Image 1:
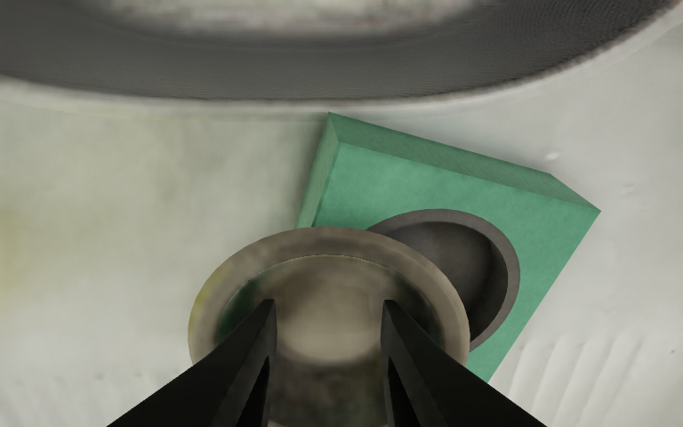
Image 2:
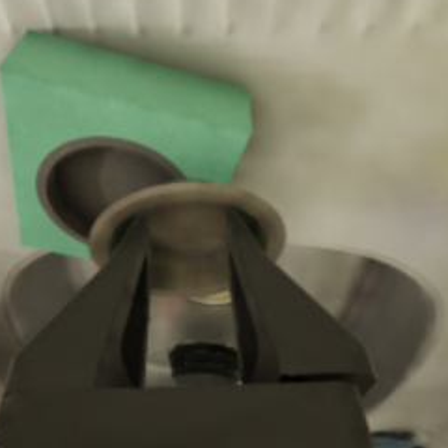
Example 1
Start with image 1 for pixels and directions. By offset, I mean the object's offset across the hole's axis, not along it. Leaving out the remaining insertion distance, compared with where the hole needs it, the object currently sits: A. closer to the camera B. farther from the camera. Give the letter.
A
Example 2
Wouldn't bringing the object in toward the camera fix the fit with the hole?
No
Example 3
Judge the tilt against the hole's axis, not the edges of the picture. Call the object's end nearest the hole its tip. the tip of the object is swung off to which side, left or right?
right
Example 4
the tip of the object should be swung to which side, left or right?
left
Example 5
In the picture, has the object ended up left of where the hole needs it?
Yes
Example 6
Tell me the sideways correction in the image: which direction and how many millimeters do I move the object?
Right, 26.0 mm
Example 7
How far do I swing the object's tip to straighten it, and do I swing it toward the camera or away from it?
6.4°, toward the camera
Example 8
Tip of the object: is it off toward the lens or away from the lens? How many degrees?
Away from the lens, 6.4°
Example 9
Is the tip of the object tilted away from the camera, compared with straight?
Yes
